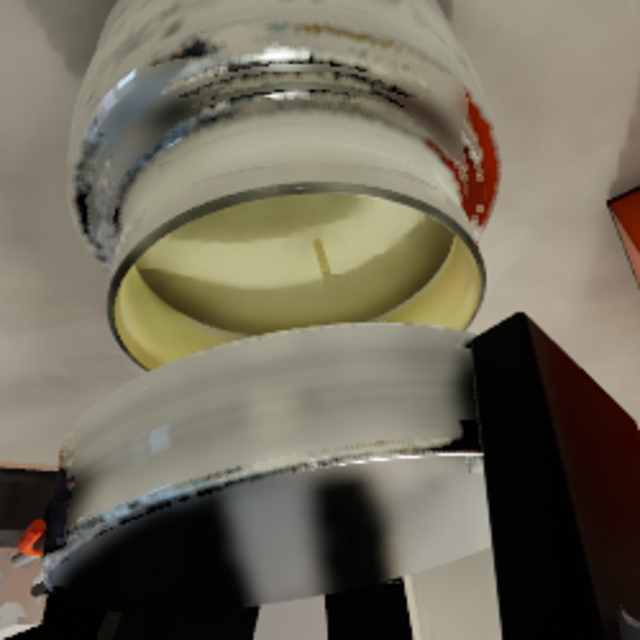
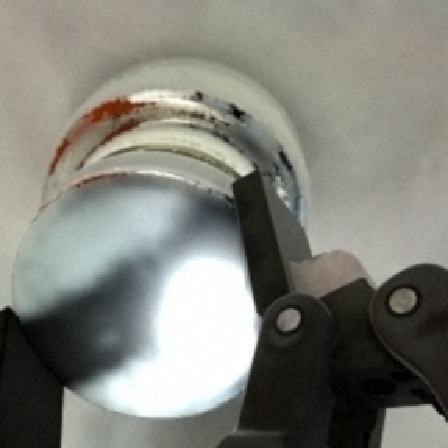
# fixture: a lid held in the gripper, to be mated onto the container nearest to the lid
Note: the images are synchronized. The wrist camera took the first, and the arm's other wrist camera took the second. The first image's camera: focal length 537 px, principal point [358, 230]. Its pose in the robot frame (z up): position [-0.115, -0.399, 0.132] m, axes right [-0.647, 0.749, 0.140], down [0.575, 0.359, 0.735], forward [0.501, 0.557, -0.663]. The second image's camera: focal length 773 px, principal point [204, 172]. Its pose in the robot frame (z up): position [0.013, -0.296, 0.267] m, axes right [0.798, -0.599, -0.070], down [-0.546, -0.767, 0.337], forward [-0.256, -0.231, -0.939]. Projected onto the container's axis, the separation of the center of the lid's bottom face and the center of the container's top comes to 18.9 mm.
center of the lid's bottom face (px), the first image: [315, 446]
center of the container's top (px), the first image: [306, 322]
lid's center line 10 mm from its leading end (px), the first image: [325, 525]
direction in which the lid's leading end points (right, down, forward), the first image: [-0.17, -0.73, 0.66]
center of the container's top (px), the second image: [162, 250]
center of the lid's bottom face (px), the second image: [156, 276]
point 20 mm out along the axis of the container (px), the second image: [152, 287]
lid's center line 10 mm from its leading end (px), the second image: [149, 296]
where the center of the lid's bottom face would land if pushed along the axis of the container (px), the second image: [165, 243]
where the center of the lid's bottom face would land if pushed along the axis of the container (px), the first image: [305, 330]

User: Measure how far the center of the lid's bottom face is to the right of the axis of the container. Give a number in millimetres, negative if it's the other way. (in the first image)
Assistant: -0.3

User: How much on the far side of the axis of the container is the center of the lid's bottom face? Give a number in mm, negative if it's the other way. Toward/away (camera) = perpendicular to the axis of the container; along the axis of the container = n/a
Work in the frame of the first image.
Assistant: 2.4

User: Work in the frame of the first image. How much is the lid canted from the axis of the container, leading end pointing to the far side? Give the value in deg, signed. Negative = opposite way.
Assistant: 0.0

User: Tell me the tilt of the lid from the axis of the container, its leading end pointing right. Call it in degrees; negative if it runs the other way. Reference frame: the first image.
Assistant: -1.7

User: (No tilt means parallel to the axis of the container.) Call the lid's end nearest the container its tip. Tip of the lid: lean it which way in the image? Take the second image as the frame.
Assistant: Left

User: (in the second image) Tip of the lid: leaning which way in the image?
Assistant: Right
